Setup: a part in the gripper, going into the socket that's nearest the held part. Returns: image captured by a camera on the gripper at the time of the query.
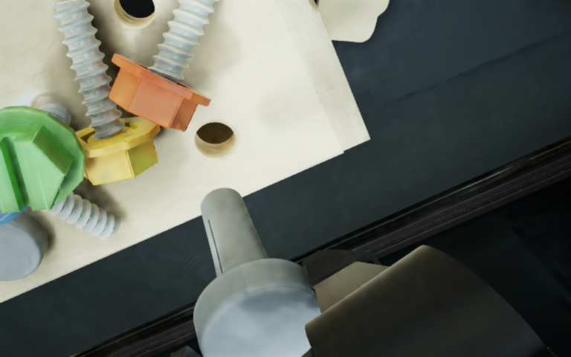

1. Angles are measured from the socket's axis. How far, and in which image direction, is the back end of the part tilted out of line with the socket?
10° to the right
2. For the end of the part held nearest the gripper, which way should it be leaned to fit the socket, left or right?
left
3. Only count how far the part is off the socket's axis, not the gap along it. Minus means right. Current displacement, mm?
-1.6 mm
